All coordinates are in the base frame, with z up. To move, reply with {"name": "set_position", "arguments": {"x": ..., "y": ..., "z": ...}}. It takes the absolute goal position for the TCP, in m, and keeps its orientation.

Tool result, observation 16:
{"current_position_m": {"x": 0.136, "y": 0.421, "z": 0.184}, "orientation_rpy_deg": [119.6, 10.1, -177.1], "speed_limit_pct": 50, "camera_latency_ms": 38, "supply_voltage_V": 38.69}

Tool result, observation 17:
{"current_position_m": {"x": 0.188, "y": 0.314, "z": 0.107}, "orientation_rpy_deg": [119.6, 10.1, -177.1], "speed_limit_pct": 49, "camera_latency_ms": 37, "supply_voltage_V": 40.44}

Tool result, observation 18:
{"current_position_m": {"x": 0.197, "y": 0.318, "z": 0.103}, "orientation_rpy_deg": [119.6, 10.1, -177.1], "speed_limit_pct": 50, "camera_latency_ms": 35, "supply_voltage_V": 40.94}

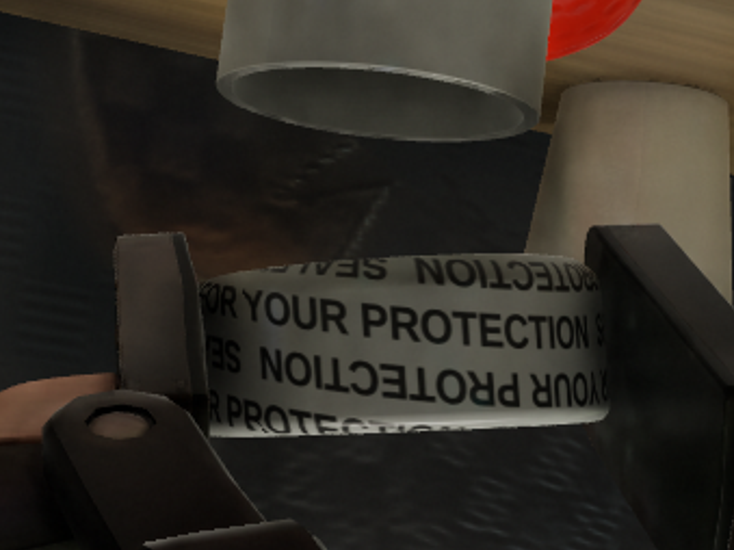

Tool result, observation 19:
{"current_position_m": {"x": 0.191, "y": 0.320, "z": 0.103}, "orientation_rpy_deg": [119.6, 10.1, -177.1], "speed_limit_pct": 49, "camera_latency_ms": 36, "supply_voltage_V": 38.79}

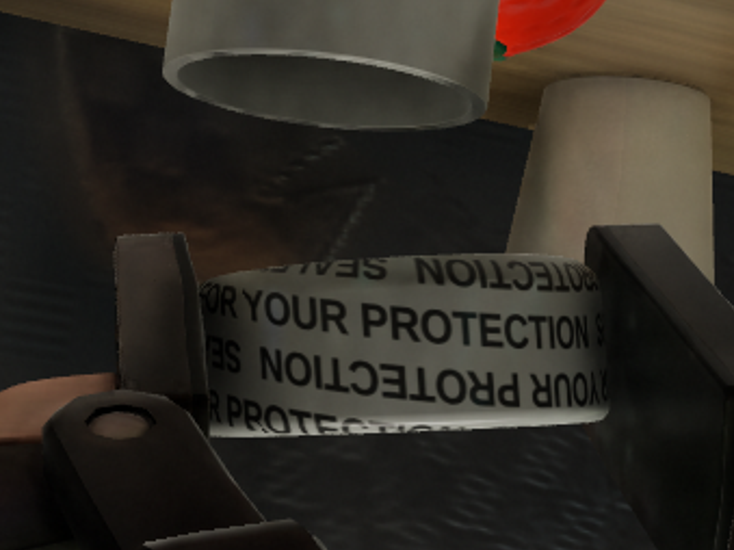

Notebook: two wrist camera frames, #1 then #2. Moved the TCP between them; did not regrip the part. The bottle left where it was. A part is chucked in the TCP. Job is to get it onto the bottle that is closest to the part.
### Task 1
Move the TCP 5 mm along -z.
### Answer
{"name": "set_position", "arguments": {"x": 0.191, "y": 0.320, "z": 0.098}}
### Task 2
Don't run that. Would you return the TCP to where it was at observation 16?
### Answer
{"name": "set_position", "arguments": {"x": 0.136, "y": 0.421, "z": 0.184}}
